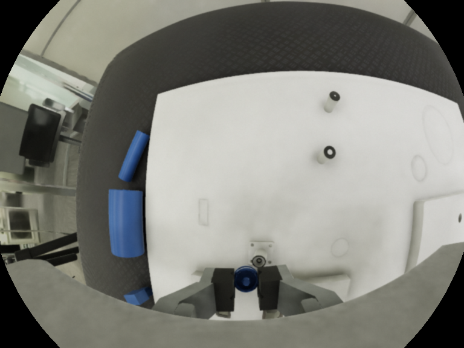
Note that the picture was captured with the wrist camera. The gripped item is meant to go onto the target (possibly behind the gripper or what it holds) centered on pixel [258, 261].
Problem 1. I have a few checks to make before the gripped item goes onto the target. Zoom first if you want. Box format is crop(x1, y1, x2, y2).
crop(190, 230, 290, 330)
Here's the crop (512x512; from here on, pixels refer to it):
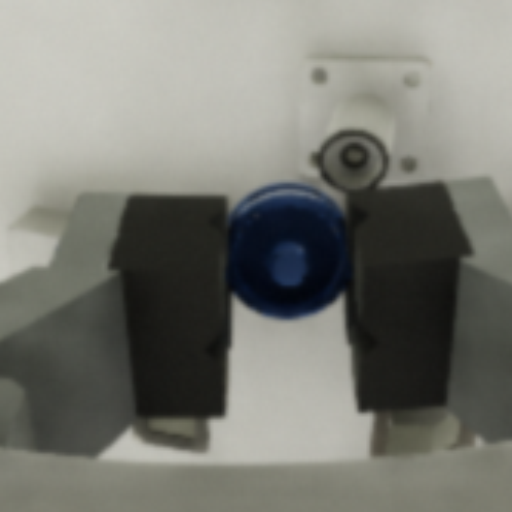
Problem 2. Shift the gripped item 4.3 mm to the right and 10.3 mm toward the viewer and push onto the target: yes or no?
No. Swing the gripped item's back end 4° to the left and 23° away from the viewer, pivoting on its leading end. Then make that move, and guide it straight on.
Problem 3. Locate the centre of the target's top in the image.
(352, 163)
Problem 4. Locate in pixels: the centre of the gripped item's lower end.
(286, 240)
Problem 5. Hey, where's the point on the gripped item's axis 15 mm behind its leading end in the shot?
(288, 257)
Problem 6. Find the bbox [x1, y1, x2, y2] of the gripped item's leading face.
[223, 181, 348, 299]
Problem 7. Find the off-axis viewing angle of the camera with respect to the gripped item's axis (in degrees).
7°
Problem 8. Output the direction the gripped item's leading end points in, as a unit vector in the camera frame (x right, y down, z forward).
[0.06, 0.47, 0.88]
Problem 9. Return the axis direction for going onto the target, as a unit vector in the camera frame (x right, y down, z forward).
[0.25, 0.12, 0.96]
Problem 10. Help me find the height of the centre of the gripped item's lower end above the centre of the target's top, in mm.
4.6 mm
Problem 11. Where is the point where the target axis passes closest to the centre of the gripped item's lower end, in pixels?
(348, 178)
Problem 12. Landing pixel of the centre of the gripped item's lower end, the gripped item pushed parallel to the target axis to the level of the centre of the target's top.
(293, 224)
